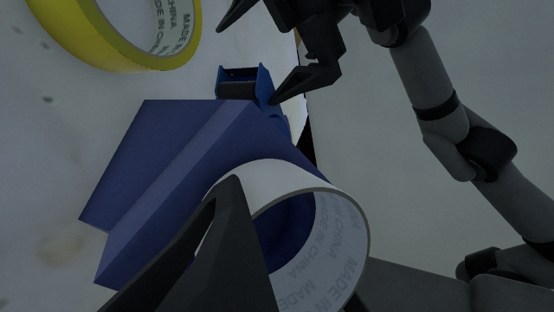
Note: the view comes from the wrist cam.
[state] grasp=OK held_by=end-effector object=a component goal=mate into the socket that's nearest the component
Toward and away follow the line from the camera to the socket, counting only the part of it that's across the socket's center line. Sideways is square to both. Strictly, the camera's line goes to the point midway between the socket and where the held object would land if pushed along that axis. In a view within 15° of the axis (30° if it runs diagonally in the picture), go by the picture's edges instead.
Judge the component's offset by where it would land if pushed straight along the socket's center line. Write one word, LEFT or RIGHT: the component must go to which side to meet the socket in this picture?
LEFT
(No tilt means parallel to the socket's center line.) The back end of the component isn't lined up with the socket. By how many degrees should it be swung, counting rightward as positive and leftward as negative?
+2°
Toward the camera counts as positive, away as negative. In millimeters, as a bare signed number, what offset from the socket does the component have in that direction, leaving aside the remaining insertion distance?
6.4
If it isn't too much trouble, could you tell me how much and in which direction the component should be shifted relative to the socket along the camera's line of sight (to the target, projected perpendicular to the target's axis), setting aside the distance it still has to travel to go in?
6.4 mm away from the camera
